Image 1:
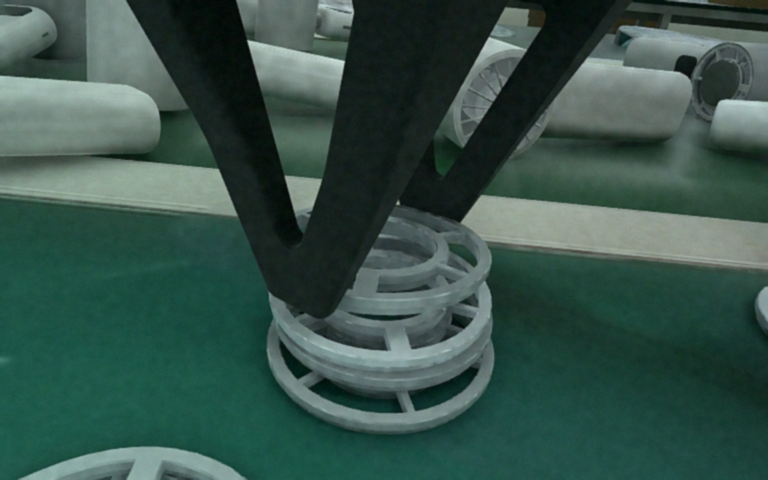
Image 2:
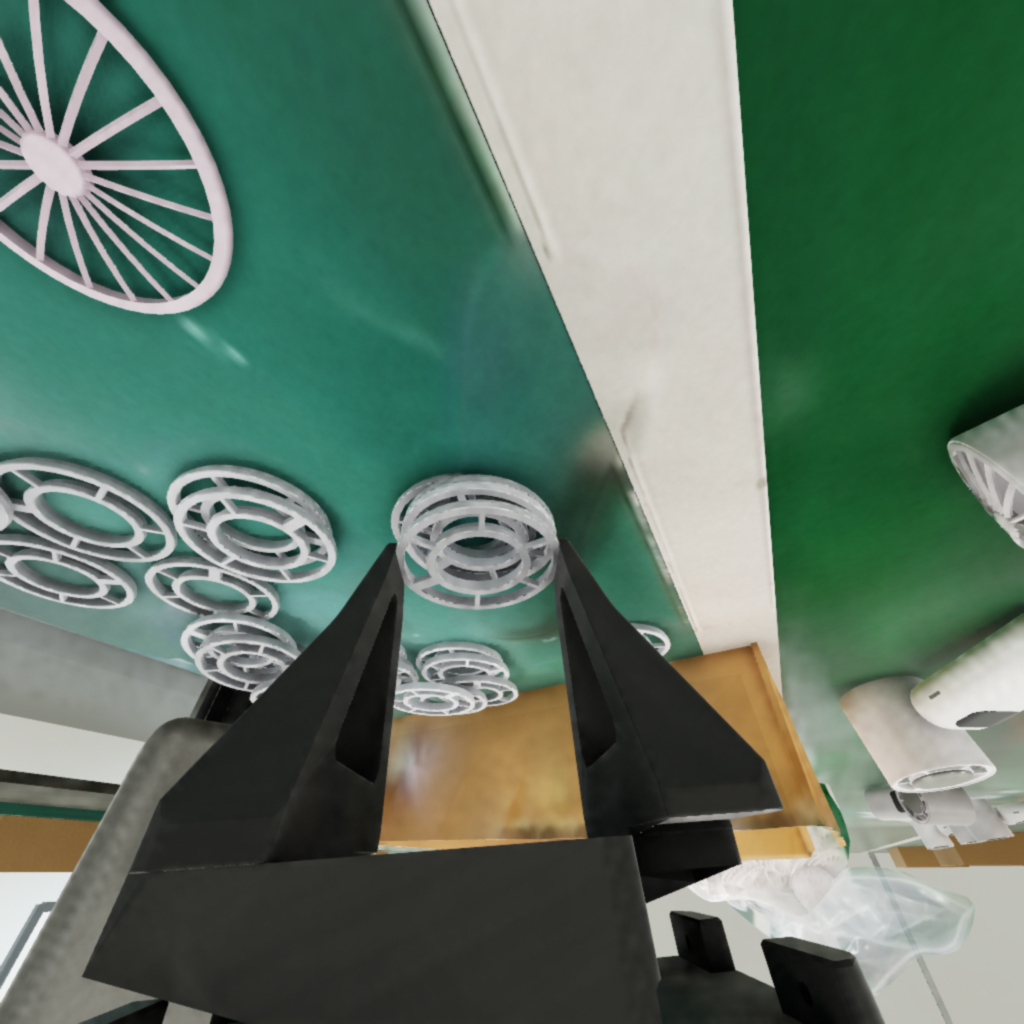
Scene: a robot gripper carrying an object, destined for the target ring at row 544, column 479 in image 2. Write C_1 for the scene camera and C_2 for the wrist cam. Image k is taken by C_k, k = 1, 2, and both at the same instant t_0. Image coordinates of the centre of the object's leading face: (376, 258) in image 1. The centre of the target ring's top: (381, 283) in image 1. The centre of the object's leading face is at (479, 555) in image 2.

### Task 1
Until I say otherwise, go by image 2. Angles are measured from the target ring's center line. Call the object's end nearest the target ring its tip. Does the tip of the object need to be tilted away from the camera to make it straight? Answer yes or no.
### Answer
no
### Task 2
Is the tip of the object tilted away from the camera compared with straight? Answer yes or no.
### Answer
yes
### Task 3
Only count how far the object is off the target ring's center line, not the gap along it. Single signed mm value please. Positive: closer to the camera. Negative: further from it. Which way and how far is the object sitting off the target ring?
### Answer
2.3
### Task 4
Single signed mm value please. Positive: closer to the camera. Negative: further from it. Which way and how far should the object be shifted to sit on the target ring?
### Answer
-2.3
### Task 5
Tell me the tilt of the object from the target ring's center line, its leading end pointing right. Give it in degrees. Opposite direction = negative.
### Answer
-3
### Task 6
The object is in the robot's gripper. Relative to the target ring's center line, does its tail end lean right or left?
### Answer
right
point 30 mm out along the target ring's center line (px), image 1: (392, 164)
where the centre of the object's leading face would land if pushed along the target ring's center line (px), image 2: (480, 540)
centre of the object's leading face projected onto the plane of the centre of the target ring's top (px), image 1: (374, 279)
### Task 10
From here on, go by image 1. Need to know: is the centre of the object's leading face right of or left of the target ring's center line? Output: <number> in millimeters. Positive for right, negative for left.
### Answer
-1.8
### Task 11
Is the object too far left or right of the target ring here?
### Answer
left
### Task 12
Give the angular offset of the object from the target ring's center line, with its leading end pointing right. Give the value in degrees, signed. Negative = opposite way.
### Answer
1
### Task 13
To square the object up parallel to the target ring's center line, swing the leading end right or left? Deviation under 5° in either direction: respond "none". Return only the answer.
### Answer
none
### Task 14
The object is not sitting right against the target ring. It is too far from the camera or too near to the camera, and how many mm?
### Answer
Too far from the camera, by 1.5 mm.
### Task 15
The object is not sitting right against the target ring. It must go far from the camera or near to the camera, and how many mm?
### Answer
Near to the camera, by 1.5 mm.
